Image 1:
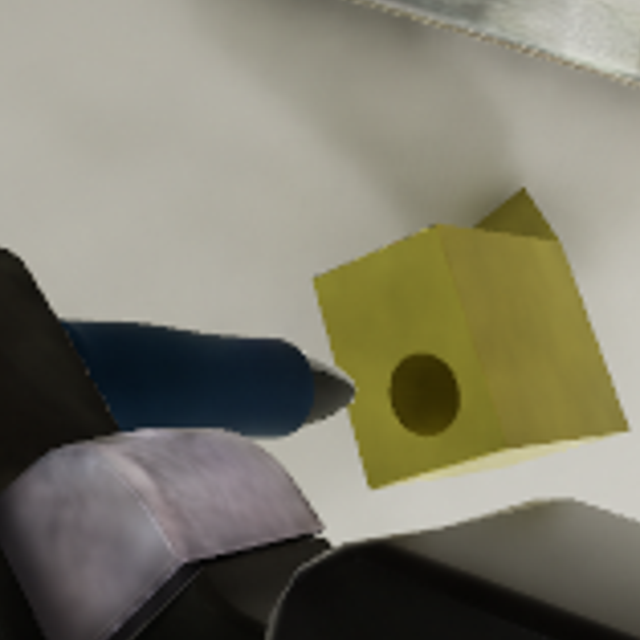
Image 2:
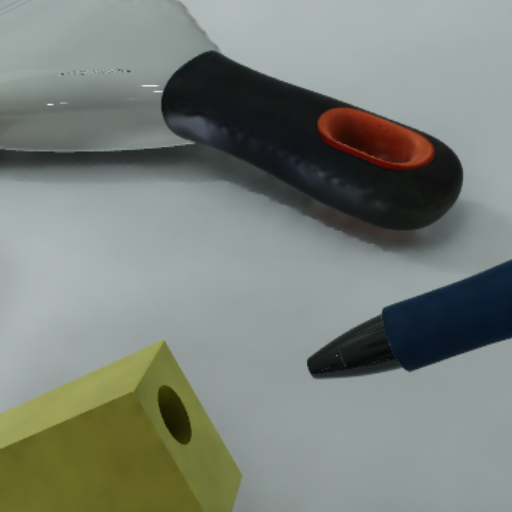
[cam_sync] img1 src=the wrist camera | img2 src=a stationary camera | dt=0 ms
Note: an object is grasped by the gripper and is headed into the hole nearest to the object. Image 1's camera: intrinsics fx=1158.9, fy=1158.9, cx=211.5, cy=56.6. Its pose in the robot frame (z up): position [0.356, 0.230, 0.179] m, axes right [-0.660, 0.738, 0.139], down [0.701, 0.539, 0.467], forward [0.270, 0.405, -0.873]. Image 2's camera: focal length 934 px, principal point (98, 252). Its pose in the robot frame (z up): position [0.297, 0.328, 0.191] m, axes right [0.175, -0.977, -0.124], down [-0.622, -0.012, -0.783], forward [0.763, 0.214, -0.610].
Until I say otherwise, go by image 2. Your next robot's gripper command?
Swing the object's back end 3° up in the image and 3° away from the camera, pivoting on its leading end. Shift the object 1.8 mm up in the image and 5.7 mm away from the camera. Then push it straight in.
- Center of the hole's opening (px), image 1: (423, 394)
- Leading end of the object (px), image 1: (343, 390)
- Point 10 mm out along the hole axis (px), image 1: (388, 396)
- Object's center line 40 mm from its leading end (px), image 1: (140, 381)
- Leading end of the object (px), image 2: (311, 369)
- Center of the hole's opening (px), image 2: (174, 414)
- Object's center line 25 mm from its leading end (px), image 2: (451, 320)
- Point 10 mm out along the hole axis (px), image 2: (219, 396)
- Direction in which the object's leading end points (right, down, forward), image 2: [-0.81, 0.37, 0.45]
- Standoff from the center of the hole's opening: 29.8 mm
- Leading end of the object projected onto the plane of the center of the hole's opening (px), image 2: (167, 427)
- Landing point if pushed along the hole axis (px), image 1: (457, 384)

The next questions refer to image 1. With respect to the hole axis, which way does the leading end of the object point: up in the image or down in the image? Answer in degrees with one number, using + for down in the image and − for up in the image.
3
